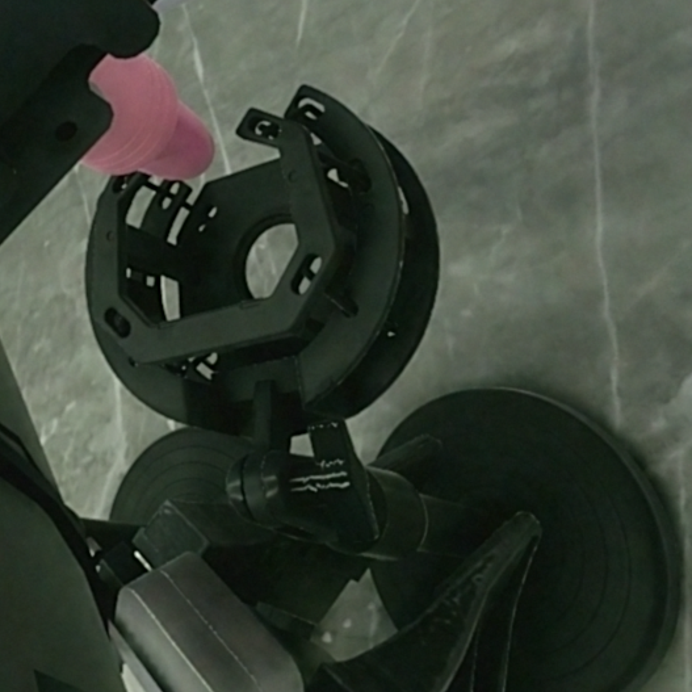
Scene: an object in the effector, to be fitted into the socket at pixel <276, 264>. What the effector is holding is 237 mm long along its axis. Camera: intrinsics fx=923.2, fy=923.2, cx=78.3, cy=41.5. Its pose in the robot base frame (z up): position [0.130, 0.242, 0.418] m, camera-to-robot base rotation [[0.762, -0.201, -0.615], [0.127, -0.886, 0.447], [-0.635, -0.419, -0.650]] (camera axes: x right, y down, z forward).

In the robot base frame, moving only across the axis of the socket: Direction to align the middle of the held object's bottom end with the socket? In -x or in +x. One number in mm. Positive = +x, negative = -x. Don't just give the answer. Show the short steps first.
Move down in the image ≈ 16.2 mm, along [-0.51, -0.86, 0.00]
Move away from the camera ≈ -10.8 mm, along [-0.86, 0.51, 0.00]
x: 16.2 × -0.51 + -10.8 × -0.86 = 1.0 mm
=> 1.0
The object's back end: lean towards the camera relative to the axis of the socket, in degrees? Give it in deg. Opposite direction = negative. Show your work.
If it were straight, the object would be seen about 40° from end-on
It's seen about 33° from end-on
Its back end leans 40 - 33 = 7° towards the camera, so its leading end points away from the camera
=> 7
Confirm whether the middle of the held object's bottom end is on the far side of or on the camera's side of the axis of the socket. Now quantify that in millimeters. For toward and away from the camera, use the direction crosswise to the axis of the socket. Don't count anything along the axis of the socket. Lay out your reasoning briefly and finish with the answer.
Leading end at (191, 153), socket at (276, 264)
Gap along the axis ≈ 49.1 mm
Pushed straight in, it lands at (275, 204)
Its miss has a component of 29.5 px away from the camera
Scale that way ≈ 2.72 px/mm
Offset = 29.5 / 2.72 = 10.8 mm
=> 10.8 mm to the far side
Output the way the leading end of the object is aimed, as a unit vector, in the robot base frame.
[-0.10, 0.08, -0.99]
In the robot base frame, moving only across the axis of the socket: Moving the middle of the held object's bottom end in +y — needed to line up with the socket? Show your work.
Move down in the image ≈ 16.2 mm, along [-0.51, -0.86, 0.00]
Move away from the camera ≈ -10.8 mm, along [-0.86, 0.51, 0.00]
y: 16.2 × -0.86 + -10.8 × 0.51 = -19.4 mm
=> no
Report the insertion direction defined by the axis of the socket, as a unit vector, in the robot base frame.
[0.00, 0.00, -1.00]
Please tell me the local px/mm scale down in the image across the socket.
3.2
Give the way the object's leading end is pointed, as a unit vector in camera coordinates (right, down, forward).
[0.57, 0.36, 0.74]
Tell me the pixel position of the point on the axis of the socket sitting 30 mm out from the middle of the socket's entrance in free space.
(225, 237)
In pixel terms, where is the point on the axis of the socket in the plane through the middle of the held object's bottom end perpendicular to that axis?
(189, 218)
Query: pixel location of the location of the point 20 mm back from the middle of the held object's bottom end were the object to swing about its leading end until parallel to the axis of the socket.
(150, 128)
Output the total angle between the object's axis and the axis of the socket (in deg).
7
